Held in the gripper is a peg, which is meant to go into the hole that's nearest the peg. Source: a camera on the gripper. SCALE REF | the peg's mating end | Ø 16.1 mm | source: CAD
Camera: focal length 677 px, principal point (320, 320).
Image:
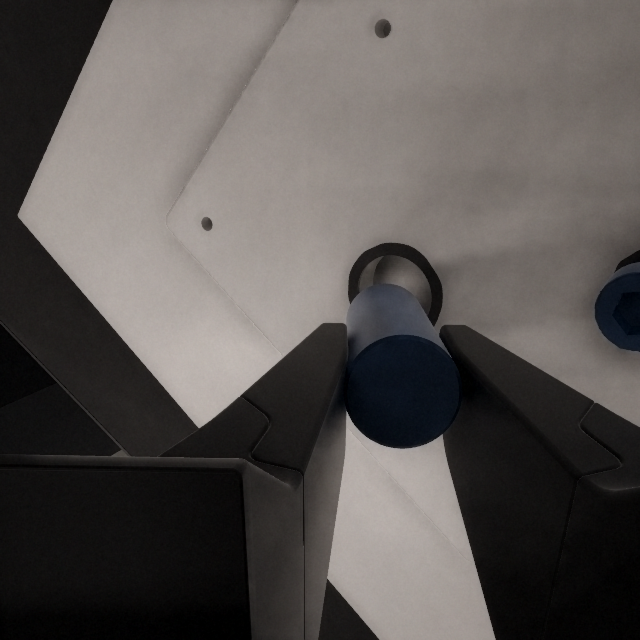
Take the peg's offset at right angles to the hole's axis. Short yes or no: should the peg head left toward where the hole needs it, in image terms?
Yes
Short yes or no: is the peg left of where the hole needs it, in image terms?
No
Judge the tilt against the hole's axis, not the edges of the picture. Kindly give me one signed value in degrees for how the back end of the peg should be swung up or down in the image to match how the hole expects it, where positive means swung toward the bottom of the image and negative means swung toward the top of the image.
+8°
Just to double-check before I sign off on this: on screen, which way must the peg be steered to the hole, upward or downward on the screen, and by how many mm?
Upward, 4.0 mm
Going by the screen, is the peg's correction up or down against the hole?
The correction is up on the screen.
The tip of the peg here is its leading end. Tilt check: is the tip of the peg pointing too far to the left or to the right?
left
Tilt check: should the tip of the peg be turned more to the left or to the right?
right
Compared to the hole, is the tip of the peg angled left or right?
Left.
